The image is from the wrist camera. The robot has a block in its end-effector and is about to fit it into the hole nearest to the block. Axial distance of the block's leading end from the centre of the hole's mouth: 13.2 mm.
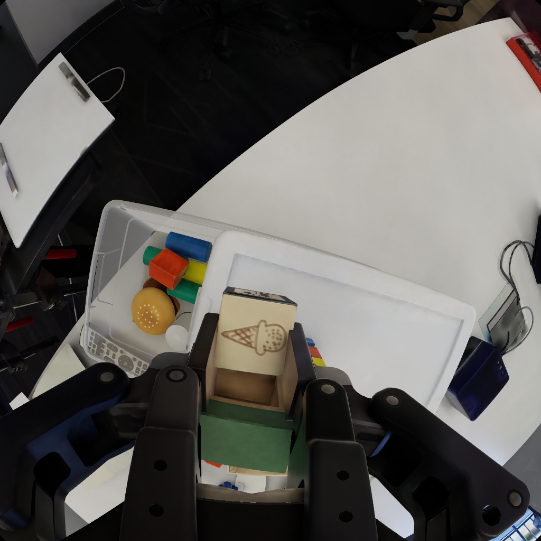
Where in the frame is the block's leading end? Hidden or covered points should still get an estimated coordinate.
[247, 360]
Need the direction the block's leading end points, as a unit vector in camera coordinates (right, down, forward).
[-0.18, 0.98, -0.01]
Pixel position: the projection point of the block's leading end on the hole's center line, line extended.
[249, 360]
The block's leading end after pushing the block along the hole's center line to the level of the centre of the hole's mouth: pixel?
[242, 385]
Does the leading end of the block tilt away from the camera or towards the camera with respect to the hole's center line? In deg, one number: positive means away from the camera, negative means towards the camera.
-5
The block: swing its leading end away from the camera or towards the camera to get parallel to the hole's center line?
away
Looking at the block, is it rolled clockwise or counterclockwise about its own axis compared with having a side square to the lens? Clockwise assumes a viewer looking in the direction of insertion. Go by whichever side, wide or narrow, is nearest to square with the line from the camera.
counterclockwise
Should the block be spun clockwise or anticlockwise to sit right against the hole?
clockwise
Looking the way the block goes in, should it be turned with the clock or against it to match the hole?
With it
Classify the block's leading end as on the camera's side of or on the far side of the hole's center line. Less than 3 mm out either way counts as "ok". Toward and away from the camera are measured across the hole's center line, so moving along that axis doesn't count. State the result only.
ok
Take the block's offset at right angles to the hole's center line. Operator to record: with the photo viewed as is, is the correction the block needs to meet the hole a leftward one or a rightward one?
Rightward
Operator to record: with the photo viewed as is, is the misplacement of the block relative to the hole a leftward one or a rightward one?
Leftward
